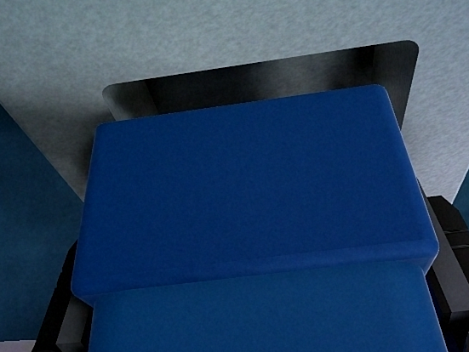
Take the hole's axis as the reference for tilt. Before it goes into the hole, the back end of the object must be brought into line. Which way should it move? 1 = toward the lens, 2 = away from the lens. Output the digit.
1

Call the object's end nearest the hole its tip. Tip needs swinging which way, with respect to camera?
Away from the camera.

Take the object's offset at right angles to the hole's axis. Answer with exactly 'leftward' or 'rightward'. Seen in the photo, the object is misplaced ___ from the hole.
leftward

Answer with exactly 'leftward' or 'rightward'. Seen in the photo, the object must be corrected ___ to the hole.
rightward

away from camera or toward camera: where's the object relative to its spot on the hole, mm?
away from camera, 6 mm

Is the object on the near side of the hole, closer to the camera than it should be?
No

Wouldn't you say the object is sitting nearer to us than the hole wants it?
No
